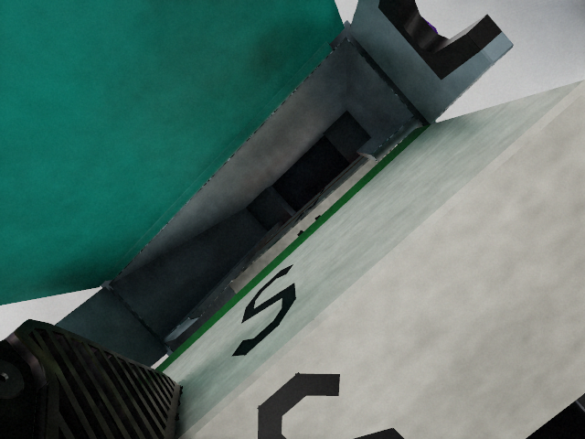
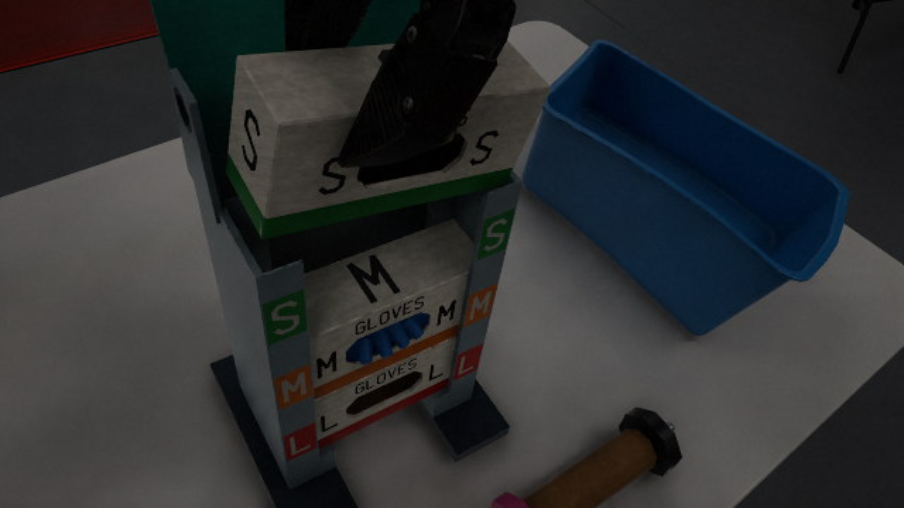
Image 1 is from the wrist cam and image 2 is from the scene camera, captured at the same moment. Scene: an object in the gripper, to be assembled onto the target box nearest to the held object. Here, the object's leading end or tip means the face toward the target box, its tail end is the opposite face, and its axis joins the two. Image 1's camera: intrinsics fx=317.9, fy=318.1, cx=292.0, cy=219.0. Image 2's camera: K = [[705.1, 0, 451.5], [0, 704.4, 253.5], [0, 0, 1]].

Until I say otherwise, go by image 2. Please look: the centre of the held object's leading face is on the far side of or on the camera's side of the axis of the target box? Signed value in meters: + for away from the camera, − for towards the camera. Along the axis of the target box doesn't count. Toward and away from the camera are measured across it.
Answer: 0.0007
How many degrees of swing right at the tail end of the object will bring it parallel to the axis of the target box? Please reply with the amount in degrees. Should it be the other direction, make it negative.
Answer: -11.1
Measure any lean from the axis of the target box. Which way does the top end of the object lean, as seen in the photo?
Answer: Right
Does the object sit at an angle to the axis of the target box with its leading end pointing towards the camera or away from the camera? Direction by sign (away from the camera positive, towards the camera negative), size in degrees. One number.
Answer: -0.1
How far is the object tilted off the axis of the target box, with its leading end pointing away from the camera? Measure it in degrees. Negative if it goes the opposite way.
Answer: -0.1
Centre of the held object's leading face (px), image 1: [312, 299]
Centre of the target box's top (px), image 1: [325, 244]
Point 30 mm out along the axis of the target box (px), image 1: [322, 260]
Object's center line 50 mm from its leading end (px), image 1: [331, 389]
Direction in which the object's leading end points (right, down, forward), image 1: [-0.02, -0.17, 0.99]
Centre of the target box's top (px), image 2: [373, 278]
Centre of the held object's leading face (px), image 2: [376, 180]
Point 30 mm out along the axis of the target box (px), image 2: [374, 243]
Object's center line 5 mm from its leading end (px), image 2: [378, 172]
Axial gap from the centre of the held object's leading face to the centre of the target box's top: 0.0772 m
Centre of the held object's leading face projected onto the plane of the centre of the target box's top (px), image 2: [373, 277]
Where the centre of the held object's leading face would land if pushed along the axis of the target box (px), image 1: [325, 242]
